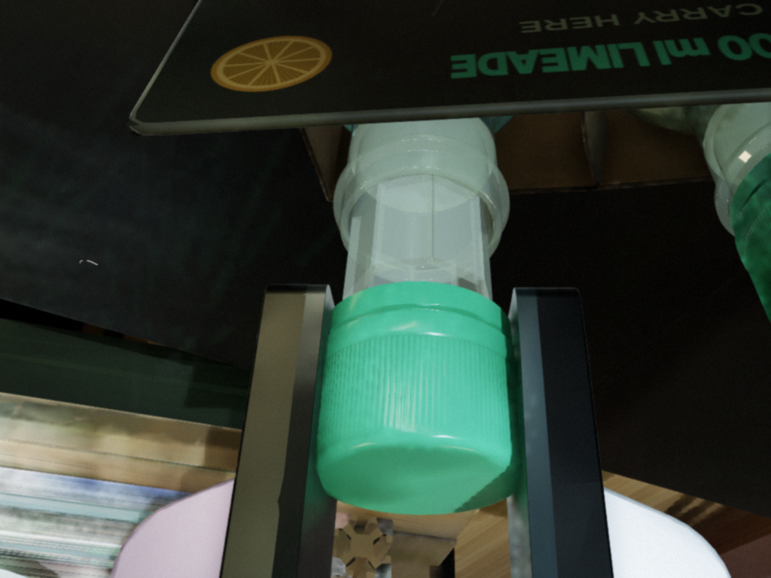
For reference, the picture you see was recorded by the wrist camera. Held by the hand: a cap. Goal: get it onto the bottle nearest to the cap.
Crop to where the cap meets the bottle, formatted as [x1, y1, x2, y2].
[230, 190, 590, 550]
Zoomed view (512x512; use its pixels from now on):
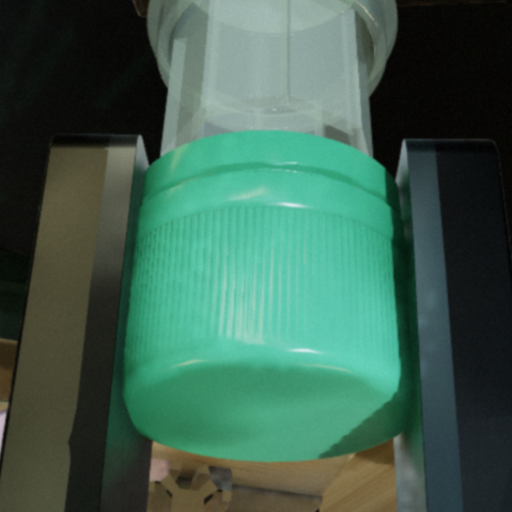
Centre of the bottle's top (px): (268, 168)
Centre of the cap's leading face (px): (266, 207)
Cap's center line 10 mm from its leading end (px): (265, 307)
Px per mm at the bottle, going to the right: 10.7
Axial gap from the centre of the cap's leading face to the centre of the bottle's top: 4.0 mm
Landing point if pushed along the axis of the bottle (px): (266, 173)
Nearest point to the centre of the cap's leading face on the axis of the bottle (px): (267, 202)
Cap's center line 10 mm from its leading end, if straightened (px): (264, 301)

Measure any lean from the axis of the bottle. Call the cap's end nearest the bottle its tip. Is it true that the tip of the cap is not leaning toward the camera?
No

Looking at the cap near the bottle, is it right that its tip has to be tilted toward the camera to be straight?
No

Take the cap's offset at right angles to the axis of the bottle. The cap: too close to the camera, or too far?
Too far

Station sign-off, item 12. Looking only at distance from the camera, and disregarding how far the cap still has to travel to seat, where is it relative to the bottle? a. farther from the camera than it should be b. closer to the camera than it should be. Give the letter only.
a

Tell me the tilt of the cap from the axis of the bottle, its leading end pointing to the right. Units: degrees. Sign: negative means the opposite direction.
-1
